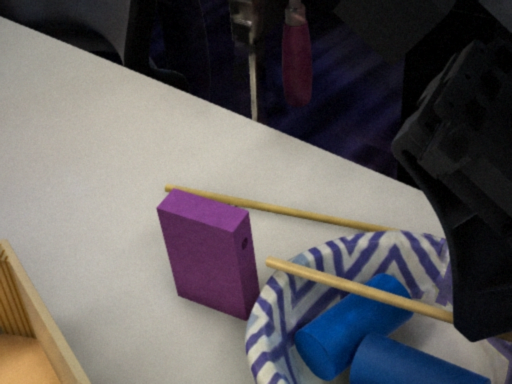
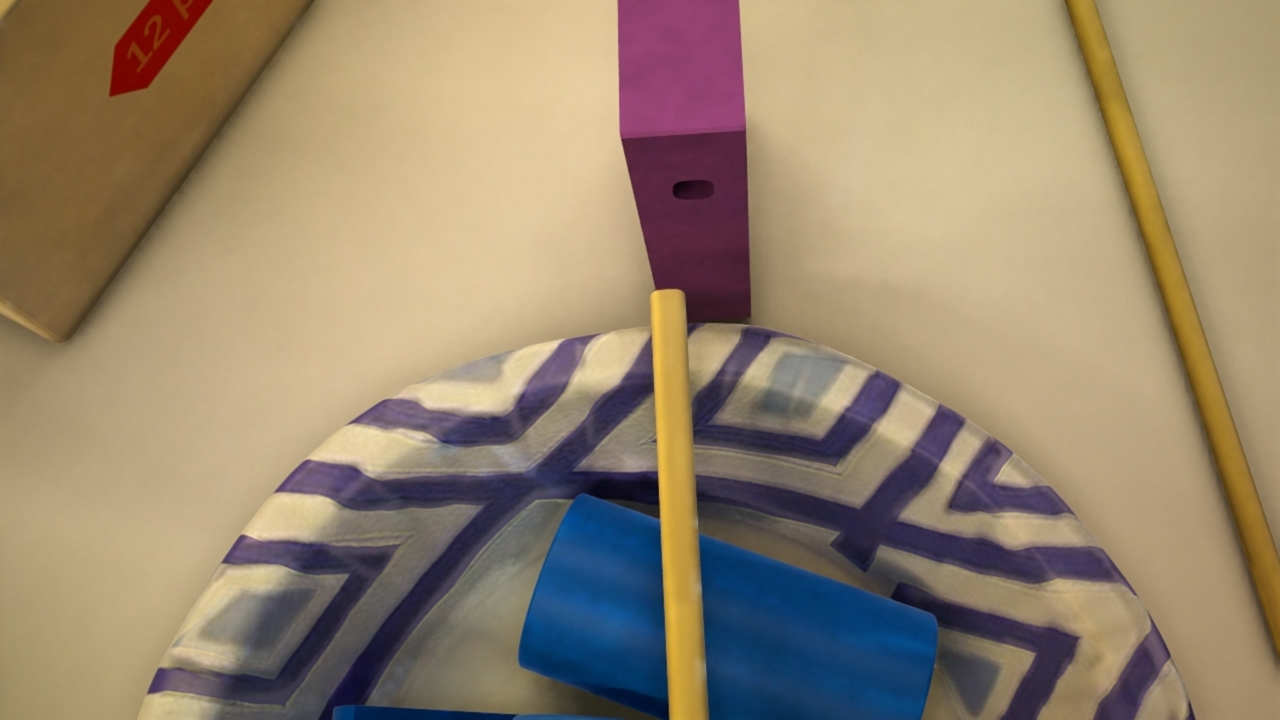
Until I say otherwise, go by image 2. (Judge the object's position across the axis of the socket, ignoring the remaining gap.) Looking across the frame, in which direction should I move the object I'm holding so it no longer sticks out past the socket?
To the right.
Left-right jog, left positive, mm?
-4 mm
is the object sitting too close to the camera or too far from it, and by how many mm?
too far from the camera, 2 mm
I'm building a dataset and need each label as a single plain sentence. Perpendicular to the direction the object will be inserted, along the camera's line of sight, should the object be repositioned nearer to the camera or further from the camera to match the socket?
It should be repositioned nearer to the camera.
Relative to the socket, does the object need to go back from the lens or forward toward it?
Forward toward the lens, 2 mm.
